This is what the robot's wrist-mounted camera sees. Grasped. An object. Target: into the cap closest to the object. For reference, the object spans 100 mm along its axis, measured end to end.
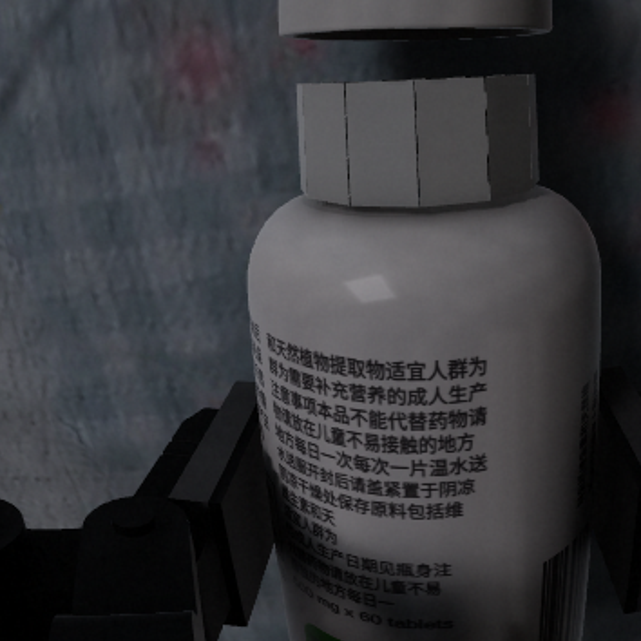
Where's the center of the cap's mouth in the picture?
x=415, y=35

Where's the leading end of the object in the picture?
x=415, y=79

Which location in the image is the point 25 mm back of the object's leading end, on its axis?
x=422, y=258

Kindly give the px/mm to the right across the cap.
7.2

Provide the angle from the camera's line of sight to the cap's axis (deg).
87

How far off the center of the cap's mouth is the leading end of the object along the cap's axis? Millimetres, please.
6.1 mm

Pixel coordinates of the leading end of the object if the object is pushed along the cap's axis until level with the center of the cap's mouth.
x=414, y=34

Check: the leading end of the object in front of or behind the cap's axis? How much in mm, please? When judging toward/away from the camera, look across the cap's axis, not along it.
Can't tell exactly from this view: somewhere between 12.0 mm in front and 11.0 mm behind. I'd look again from closer, or from another side.

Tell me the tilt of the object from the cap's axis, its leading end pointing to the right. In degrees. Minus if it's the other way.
-1

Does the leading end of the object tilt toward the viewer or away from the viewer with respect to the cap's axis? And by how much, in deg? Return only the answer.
1° away
